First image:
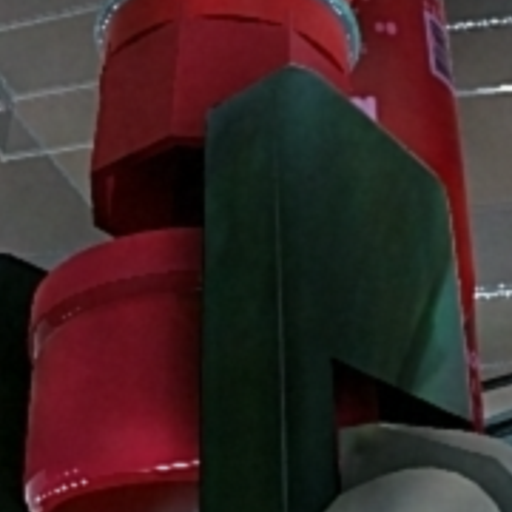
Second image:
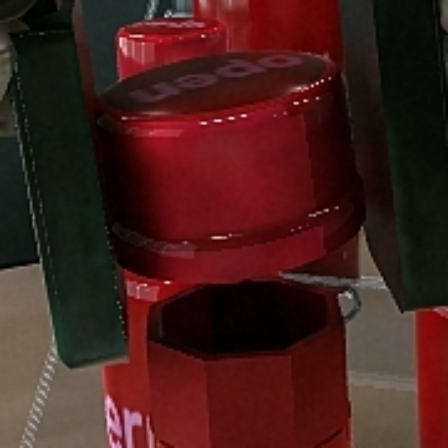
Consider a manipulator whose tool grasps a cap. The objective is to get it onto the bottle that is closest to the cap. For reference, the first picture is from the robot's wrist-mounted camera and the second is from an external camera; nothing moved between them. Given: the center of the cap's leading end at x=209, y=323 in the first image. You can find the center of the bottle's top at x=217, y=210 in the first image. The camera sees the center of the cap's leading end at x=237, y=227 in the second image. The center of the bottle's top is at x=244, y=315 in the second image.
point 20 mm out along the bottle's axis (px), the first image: x=206, y=429
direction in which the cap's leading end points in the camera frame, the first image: [0.00, -0.85, 0.52]
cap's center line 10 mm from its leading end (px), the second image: x=225, y=143
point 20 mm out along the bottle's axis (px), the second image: x=233, y=149
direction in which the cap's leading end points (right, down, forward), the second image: [0.14, 0.95, 0.29]
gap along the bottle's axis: 11.0 mm
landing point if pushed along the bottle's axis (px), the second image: x=243, y=316
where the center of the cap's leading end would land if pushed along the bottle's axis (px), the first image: x=215, y=207

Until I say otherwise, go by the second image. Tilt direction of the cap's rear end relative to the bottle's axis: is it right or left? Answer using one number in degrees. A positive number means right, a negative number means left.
-4.6

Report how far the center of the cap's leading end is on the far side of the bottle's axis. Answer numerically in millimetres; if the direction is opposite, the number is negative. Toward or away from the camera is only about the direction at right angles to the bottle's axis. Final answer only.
-0.5

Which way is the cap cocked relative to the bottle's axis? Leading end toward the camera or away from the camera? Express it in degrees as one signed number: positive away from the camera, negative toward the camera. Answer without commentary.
1.6

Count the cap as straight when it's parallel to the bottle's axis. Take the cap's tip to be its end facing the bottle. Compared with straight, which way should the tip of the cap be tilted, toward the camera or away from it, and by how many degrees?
Toward the camera, 1.6°
